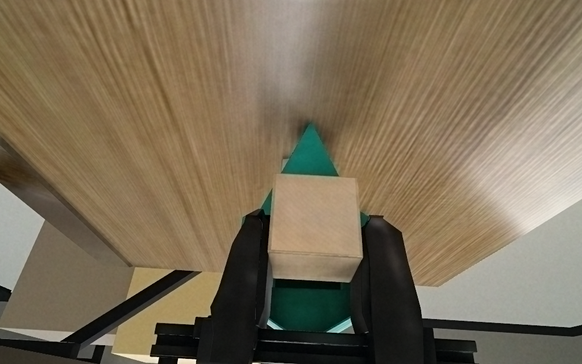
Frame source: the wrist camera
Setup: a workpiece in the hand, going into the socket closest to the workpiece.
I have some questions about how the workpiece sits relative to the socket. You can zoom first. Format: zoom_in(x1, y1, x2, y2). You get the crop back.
zoom_in(220, 214, 370, 364)
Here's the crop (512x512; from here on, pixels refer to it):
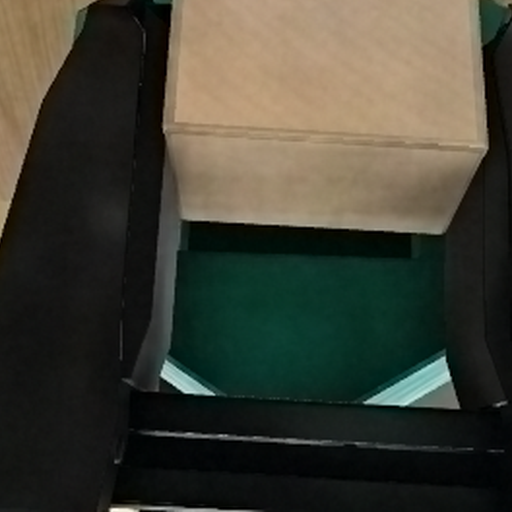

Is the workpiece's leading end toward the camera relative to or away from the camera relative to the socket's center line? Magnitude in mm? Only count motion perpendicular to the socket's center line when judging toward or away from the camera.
3 mm toward

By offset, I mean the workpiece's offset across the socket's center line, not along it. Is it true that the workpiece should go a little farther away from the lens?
Yes

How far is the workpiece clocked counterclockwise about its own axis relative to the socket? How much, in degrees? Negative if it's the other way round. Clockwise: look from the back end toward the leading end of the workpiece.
0

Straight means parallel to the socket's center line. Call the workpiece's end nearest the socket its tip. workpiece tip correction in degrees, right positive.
4

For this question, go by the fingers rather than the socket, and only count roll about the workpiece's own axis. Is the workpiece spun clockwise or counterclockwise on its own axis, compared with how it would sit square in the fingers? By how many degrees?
0 degrees

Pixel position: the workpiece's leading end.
[314, 105]

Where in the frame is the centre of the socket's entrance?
[297, 139]

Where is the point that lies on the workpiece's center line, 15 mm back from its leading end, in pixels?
[322, 54]

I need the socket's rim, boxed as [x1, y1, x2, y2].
[169, 33, 420, 259]

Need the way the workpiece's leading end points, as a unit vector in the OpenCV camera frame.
[-0.01, 0.52, 0.85]

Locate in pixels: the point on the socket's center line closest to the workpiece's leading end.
[293, 85]

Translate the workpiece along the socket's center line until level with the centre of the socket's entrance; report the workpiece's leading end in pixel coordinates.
[315, 158]
